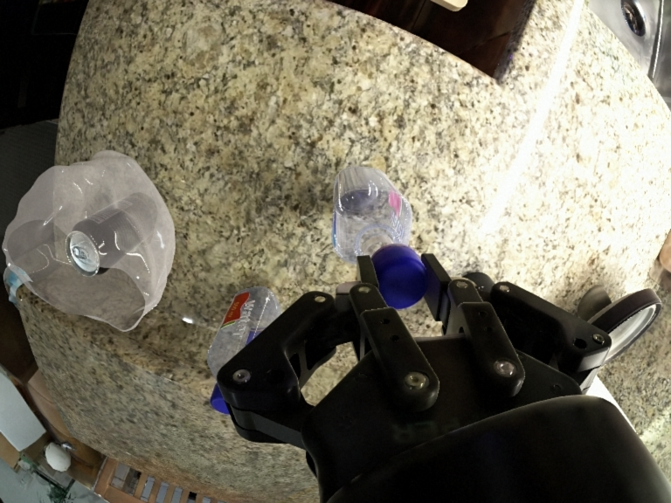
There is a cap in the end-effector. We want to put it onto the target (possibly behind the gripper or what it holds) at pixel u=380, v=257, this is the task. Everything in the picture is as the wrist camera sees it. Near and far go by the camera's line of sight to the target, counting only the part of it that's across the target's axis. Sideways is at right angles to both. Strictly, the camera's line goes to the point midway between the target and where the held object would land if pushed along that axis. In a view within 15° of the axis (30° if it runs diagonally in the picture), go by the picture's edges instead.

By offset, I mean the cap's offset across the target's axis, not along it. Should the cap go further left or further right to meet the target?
left

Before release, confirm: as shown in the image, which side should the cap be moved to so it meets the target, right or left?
Left

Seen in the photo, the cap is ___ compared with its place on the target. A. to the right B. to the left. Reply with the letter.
A

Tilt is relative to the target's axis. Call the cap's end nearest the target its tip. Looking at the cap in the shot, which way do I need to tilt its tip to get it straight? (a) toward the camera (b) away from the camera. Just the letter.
a

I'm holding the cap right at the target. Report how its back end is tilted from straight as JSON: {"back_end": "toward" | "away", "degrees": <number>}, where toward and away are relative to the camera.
{"back_end": "toward", "degrees": 4}

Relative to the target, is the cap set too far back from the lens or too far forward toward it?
Too far forward toward the lens, 2.5 mm.

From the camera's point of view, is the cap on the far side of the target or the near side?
The near side
